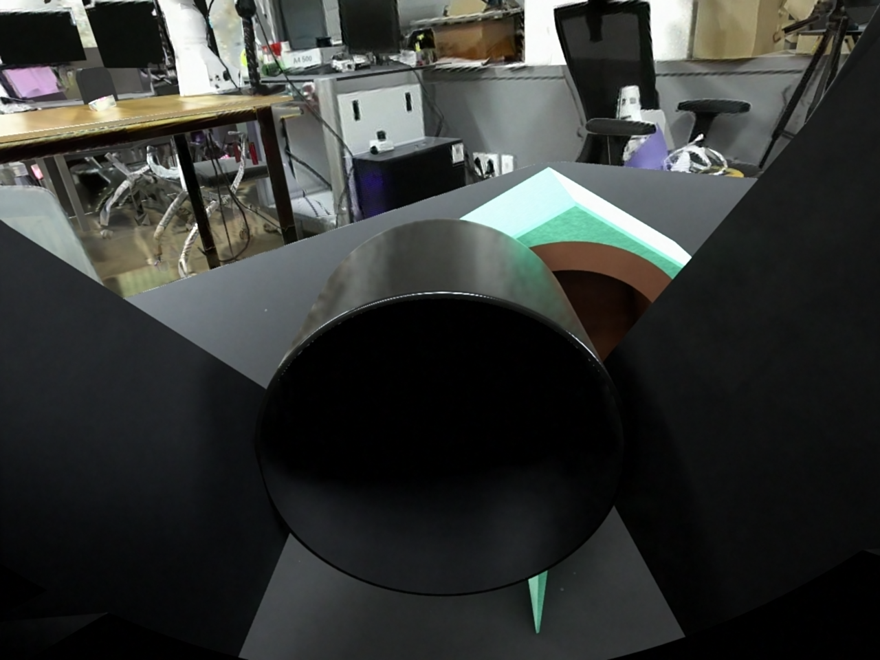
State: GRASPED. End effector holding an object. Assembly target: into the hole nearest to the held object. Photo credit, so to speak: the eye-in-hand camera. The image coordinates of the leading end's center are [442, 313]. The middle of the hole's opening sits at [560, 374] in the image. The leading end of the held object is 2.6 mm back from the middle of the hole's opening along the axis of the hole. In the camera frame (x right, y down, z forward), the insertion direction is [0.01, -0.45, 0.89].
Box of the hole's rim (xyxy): [448, 269, 672, 462]
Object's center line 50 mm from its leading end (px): [441, 450]
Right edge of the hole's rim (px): [673, 355]
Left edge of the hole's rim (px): [450, 392]
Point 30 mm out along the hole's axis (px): [586, 454]
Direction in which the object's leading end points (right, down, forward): [0.01, -0.43, 0.90]
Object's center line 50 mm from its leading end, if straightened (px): [439, 458]
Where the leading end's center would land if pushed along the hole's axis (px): [442, 308]
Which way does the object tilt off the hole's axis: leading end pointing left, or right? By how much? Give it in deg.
Left, 1 deg
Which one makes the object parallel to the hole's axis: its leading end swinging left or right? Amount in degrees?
Right, 1 deg
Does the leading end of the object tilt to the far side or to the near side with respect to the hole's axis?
Far side
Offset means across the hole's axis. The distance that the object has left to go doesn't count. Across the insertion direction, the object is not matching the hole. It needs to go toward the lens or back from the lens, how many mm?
Back from the lens, 22.8 mm.
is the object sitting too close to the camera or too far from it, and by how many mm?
too close to the camera, 22.8 mm
